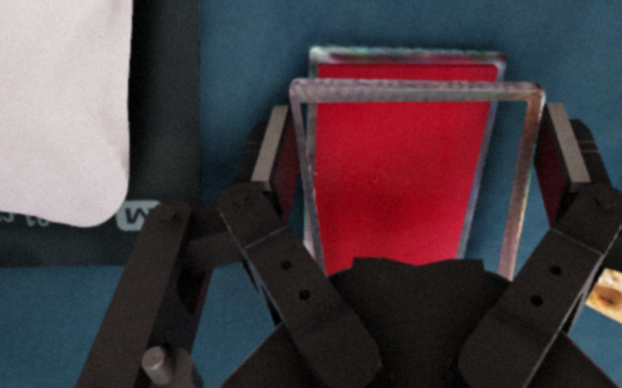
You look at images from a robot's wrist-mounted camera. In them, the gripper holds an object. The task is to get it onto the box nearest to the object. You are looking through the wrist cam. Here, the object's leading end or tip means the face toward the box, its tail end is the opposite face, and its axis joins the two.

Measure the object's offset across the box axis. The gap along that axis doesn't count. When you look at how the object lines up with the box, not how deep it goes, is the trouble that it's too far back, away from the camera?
No
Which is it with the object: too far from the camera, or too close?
Too close to the camera, 3.2 mm.
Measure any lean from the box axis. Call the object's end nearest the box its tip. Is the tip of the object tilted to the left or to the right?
The tip is tilted to the right.
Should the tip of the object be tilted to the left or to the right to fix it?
The tip should be tilted to the left.
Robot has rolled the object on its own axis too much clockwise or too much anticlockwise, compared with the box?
anticlockwise
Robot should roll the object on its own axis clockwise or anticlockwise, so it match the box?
clockwise
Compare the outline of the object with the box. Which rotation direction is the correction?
Clockwise
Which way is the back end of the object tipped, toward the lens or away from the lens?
Away from the lens
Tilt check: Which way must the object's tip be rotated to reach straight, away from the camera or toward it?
The tip must be rotated 2° away from the camera.
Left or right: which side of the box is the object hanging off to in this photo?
right
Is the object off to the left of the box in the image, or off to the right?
It's off to the right.
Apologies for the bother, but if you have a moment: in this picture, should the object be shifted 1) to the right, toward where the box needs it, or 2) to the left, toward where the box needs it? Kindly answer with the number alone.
2
